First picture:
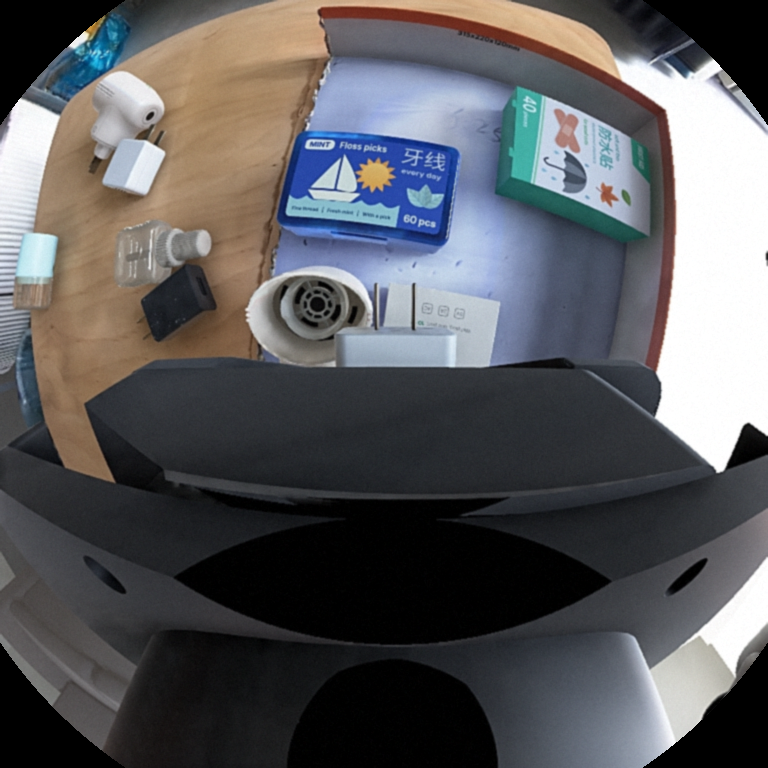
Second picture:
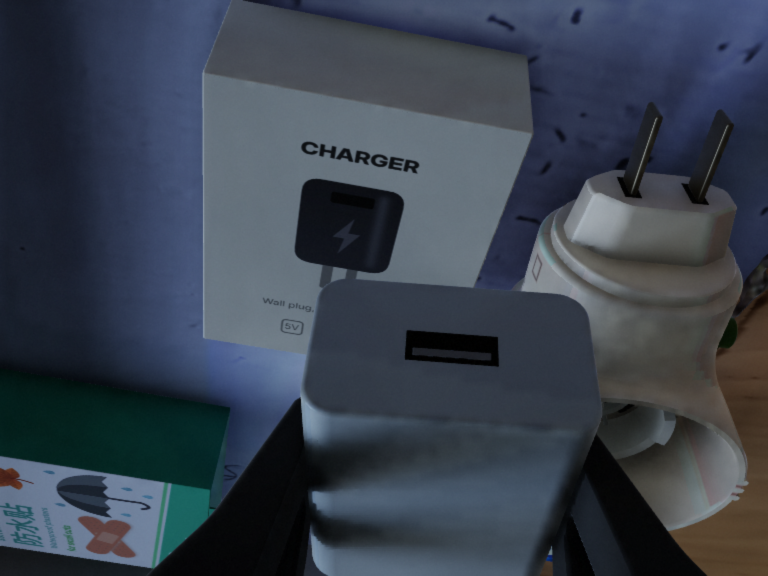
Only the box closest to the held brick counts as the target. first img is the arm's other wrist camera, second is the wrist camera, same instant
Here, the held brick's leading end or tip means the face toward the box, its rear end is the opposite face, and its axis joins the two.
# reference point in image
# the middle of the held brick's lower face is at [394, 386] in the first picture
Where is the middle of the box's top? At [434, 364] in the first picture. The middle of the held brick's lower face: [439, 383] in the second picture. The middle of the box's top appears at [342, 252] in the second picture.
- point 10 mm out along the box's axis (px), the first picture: [437, 367]
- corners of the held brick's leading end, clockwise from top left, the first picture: [347, 326], [443, 326], [437, 441], [351, 440]
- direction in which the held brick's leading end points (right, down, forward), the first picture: [0.03, -0.27, 0.96]
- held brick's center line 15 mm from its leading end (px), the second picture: [437, 460]
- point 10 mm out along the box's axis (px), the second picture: [337, 290]
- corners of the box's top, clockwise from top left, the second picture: [200, 70], [536, 132], [440, 377], [202, 339]
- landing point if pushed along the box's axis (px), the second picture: [444, 246]
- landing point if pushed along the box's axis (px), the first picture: [394, 371]
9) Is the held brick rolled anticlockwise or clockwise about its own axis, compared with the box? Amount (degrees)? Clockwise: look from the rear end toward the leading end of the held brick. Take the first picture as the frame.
8.1° anticlockwise
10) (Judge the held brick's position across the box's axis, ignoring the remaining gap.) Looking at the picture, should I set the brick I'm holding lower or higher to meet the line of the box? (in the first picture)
higher
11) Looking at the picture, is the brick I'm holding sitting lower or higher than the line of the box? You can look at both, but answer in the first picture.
lower
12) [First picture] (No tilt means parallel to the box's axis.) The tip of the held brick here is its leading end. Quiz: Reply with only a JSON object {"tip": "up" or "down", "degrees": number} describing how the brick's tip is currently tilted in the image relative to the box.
{"tip": "up", "degrees": 2.6}
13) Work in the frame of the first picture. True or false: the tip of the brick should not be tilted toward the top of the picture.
True
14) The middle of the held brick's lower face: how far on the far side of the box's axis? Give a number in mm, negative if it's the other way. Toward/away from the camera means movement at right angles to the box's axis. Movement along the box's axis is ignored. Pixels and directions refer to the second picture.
-4.3
